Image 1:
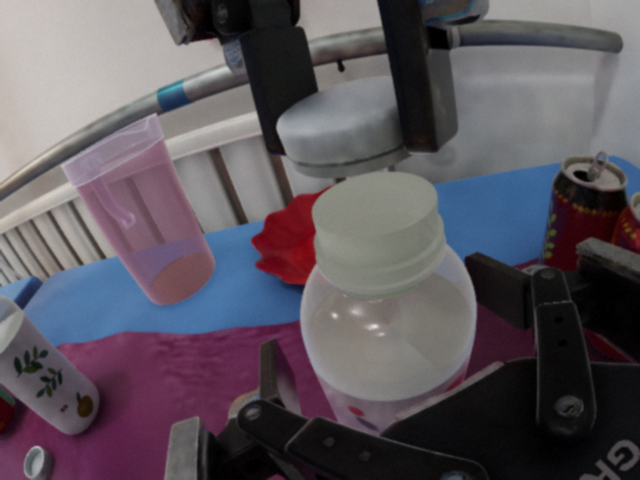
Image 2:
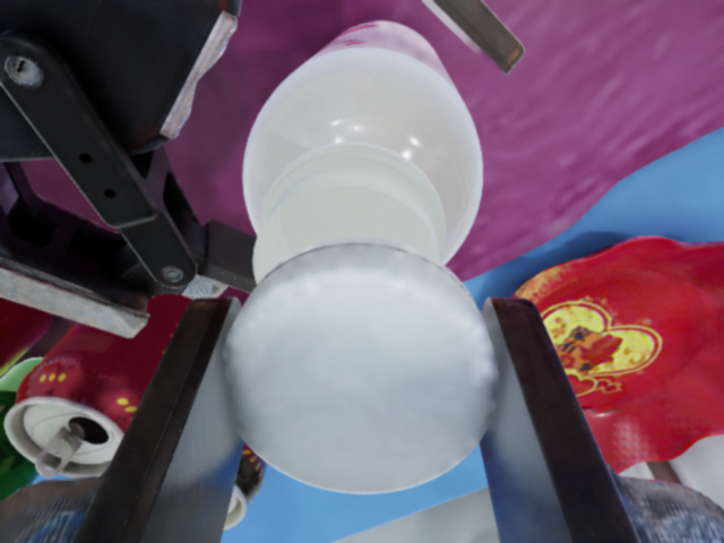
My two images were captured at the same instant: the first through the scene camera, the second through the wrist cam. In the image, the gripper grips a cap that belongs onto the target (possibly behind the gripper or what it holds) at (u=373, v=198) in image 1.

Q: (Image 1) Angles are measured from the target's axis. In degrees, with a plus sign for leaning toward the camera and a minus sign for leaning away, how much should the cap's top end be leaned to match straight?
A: -6°

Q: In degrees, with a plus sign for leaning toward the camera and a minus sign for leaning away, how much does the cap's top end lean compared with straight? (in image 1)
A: +6°

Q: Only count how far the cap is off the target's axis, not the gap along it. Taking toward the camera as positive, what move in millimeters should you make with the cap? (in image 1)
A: 5.9 mm

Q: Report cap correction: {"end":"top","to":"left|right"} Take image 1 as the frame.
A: {"end":"top","to":"right"}

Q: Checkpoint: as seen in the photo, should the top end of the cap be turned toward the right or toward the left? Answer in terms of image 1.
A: right

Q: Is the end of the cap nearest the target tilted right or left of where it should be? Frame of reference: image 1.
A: right
